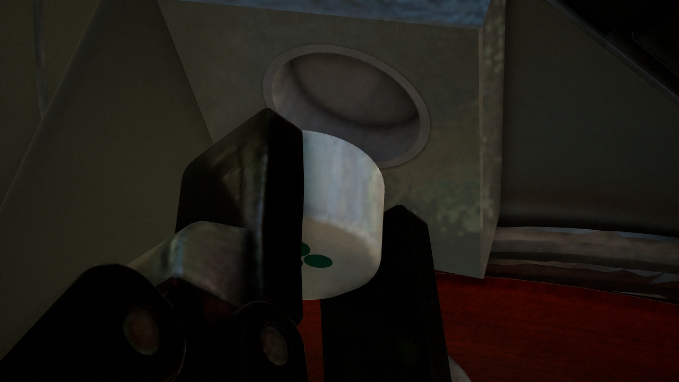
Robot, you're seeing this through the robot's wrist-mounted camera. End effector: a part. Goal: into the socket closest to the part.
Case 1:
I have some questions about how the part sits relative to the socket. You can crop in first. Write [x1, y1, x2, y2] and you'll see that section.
[180, 0, 560, 380]
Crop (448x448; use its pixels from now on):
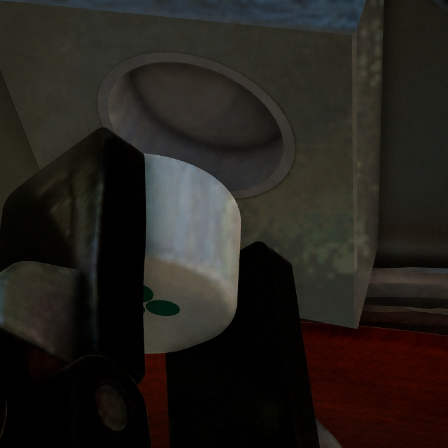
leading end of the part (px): [144, 211]
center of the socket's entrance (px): [194, 131]
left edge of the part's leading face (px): [48, 191]
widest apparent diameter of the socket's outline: 184 px
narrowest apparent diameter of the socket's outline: 117 px
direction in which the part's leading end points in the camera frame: [0.06, -0.81, 0.58]
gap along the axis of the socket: 20.4 mm
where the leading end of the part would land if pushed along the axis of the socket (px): [184, 117]
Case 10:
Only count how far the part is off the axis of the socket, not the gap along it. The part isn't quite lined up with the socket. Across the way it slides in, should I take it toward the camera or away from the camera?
away
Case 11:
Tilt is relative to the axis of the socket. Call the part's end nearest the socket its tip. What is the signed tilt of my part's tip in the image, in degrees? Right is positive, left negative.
-13.7°
